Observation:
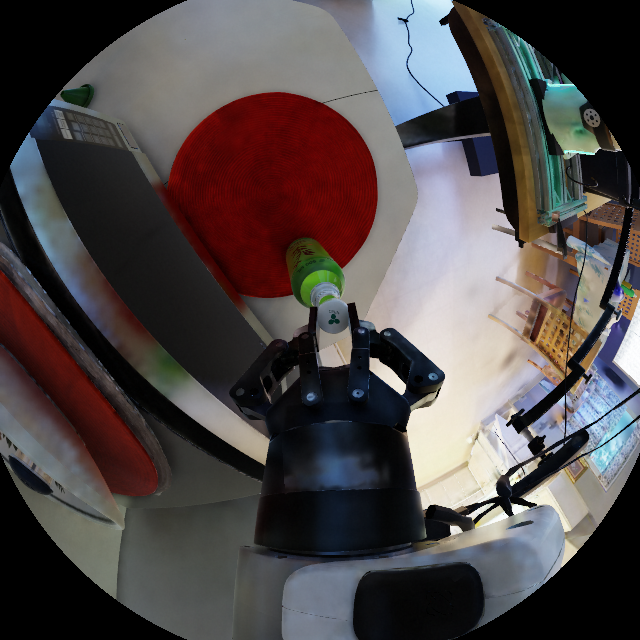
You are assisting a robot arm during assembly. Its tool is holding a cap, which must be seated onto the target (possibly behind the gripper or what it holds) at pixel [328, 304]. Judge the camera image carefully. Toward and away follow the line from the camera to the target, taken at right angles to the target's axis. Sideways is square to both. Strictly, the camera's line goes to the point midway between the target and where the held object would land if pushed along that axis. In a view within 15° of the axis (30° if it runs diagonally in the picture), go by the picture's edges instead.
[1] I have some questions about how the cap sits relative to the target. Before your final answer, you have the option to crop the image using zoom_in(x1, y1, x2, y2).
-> zoom_in(270, 260, 370, 360)
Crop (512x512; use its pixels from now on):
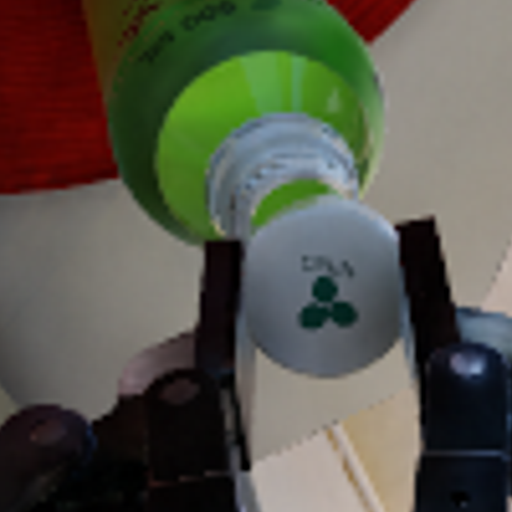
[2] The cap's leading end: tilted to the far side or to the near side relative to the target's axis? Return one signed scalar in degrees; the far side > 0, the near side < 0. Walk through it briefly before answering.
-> Leading end at [326, 277]
10 mm back along its center line: [325, 287]
If it were straight, that would be at [339, 304]
The difference has a component of 18.9 px to the near side
At about 4.87 px/mm, that's 18.9 / 4.87 = 3.9 mm
Its back end leans asin(3.9 / 10) = 23° that way, so its leading end points to the far side
=> 23
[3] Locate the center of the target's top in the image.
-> [301, 229]
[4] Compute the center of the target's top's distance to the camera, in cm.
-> 23.8 cm
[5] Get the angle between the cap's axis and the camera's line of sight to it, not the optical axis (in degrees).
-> 10
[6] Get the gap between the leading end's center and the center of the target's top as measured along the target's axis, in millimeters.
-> 19.4
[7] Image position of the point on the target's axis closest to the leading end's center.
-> [323, 275]
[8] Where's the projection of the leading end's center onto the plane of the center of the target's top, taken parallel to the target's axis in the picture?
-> [304, 230]
